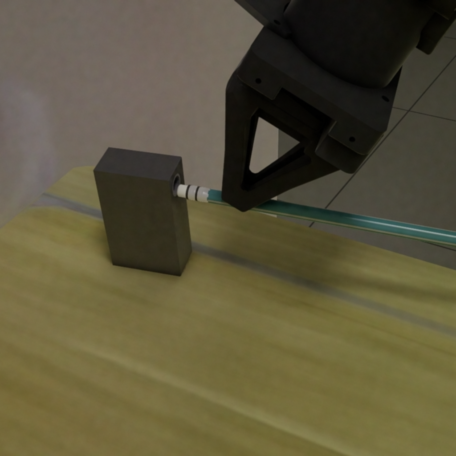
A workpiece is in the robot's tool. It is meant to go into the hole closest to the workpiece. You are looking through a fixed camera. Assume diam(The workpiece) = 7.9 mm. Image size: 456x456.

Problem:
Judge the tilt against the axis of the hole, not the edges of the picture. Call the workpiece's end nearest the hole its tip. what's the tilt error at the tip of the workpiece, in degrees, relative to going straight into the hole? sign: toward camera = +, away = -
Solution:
+1.8°
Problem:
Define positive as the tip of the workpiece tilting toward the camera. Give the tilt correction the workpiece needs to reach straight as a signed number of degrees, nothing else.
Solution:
-1.8
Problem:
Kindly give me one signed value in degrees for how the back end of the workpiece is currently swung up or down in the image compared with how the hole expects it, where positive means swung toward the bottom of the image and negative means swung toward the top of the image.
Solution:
+1.9°
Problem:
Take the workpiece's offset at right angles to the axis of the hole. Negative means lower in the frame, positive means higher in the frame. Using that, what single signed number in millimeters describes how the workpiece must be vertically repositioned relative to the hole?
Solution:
+2.6 mm
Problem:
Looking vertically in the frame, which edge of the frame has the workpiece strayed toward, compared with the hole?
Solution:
The bottom edge
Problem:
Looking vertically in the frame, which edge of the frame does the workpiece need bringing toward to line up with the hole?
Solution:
The top edge
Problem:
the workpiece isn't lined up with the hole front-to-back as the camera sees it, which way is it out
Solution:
forward, toward the camera
